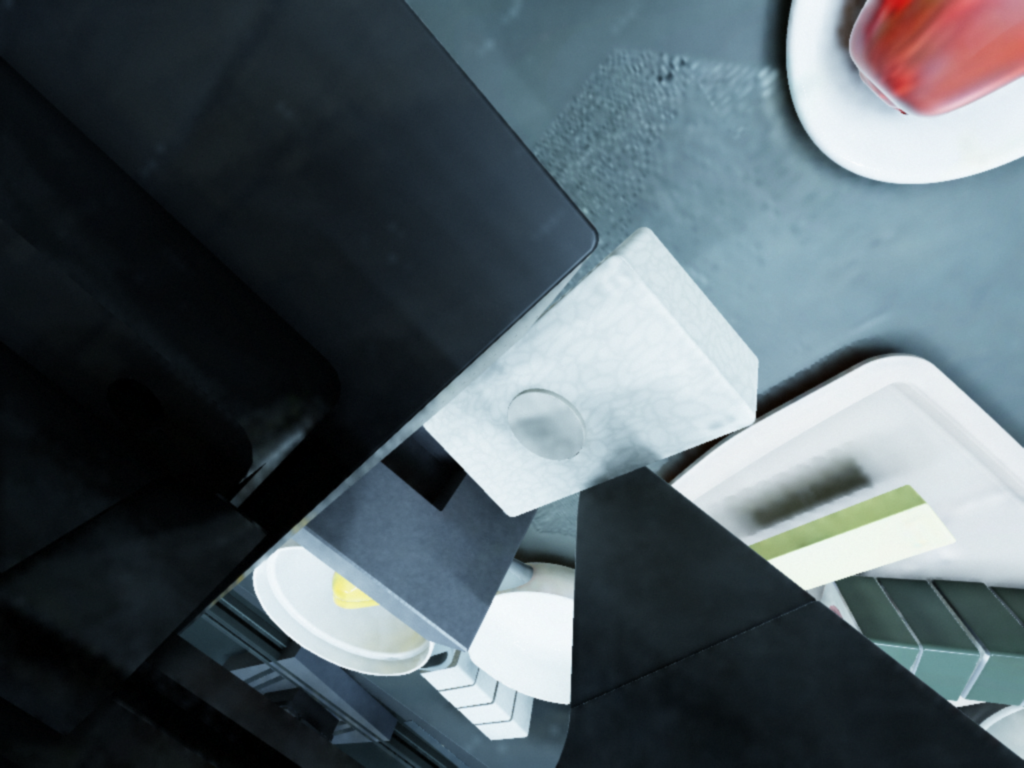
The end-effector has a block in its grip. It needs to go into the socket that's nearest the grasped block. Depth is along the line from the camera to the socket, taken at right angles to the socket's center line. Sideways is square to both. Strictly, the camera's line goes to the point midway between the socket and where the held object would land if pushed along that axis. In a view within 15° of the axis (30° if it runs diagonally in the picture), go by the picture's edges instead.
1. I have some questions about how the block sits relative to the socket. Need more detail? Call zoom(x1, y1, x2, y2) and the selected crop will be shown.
zoom(270, 180, 780, 690)
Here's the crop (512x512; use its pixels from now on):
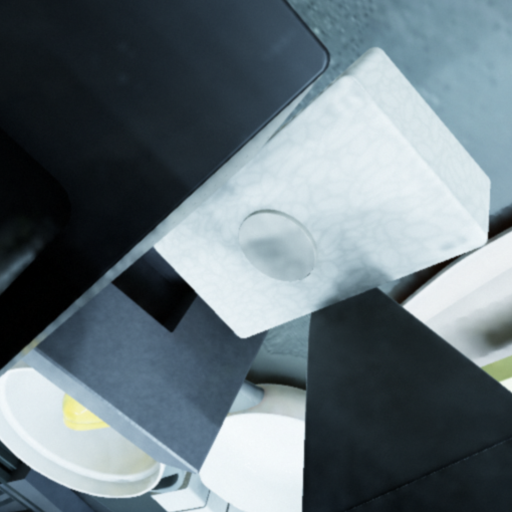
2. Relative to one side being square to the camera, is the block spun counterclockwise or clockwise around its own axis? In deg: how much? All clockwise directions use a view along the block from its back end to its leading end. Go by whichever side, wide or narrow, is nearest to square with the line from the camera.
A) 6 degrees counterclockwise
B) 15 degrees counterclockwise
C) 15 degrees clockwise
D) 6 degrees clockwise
B
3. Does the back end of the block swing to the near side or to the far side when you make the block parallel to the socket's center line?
near side
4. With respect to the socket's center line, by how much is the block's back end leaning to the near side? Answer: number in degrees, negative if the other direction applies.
-6
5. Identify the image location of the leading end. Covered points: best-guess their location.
(215, 270)
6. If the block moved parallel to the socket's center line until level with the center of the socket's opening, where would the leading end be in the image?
(169, 293)
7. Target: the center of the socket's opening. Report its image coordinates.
(149, 274)
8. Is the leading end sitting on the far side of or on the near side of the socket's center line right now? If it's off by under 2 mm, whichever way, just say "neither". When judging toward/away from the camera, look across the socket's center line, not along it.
far side
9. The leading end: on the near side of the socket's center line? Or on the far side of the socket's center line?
far side
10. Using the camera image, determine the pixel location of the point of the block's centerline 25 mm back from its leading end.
(268, 236)
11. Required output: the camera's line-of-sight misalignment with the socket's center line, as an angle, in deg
25
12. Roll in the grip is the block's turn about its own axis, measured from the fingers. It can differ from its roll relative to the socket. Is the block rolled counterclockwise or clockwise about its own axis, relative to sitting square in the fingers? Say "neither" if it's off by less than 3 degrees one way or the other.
clockwise
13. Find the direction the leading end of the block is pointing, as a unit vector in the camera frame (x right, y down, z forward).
[-0.58, 0.45, 0.68]
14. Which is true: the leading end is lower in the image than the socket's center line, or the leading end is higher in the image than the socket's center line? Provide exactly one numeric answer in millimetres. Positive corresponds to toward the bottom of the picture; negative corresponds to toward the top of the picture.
9.0
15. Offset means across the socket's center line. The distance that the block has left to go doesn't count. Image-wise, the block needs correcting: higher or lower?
Higher
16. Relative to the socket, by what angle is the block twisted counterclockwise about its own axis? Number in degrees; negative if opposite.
-7
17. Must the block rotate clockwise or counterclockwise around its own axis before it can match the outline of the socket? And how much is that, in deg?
7 degrees counterclockwise
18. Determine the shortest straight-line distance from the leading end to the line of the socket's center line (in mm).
9.6
